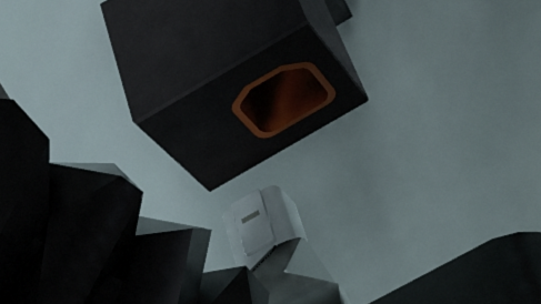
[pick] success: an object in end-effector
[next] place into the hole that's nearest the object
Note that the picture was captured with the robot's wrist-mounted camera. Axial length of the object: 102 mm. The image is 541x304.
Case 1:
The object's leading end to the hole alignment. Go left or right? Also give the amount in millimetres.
right, 9.1 mm
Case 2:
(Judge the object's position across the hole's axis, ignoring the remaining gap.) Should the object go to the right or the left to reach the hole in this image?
The right
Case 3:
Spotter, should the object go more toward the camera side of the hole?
Yes
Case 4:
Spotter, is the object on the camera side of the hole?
No
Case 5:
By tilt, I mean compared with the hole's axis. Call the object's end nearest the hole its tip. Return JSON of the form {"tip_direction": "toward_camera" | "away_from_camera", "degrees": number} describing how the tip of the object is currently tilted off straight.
{"tip_direction": "away_from_camera", "degrees": 3}
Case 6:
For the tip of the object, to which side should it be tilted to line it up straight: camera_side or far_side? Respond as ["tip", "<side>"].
["tip", "camera_side"]
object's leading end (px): (259, 210)
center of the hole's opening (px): (284, 100)
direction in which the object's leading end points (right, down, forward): [-0.30, -0.67, 0.68]
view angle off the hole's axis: 49°
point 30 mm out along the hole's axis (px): (347, 261)
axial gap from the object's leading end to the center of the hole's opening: 7.5 mm
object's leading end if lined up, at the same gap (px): (298, 137)
